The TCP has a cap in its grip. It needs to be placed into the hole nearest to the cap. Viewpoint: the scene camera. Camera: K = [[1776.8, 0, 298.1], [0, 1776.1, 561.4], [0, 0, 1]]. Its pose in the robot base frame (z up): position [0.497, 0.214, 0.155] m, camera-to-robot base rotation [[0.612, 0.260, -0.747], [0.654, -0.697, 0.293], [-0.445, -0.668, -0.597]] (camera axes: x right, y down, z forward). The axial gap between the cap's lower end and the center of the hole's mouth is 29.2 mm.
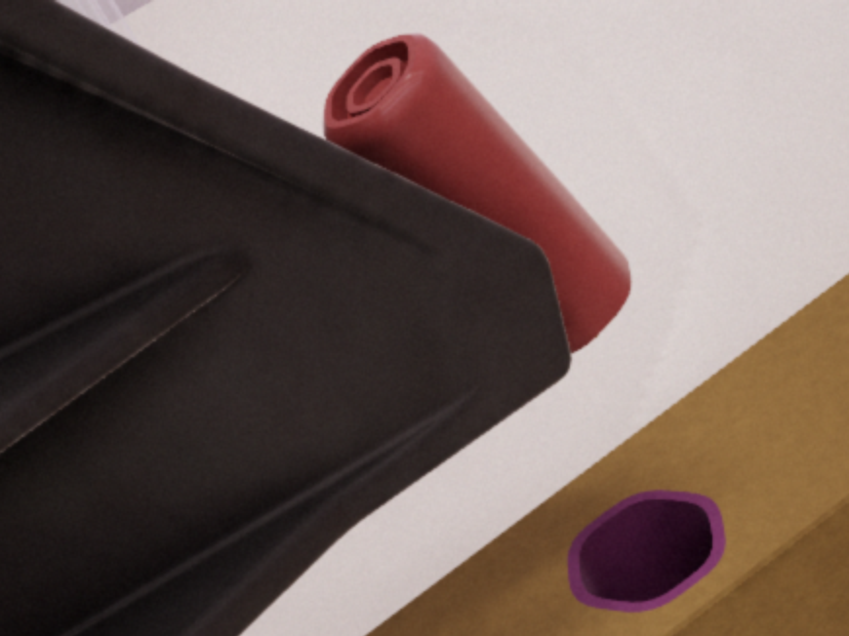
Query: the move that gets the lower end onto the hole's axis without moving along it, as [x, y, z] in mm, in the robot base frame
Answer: [-1.0, -4.1, 0.0]
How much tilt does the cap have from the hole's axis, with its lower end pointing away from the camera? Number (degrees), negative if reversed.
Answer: 1.7
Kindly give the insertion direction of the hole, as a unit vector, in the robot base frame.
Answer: [0.00, 0.00, -1.00]
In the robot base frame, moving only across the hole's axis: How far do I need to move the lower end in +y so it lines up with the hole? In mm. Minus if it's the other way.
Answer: -4
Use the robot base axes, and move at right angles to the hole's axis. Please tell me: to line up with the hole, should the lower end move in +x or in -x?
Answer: -x
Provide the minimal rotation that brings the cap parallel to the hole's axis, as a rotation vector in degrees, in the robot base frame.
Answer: [-12, 7, 0]
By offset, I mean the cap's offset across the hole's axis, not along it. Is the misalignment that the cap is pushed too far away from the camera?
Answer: Yes
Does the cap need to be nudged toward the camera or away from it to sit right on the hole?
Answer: Toward it
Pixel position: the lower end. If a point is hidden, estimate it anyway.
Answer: (575, 307)
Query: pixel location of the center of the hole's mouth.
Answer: (644, 549)
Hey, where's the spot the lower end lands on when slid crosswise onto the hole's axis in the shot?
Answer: (539, 335)
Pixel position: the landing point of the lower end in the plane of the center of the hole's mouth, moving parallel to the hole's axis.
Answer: (676, 523)
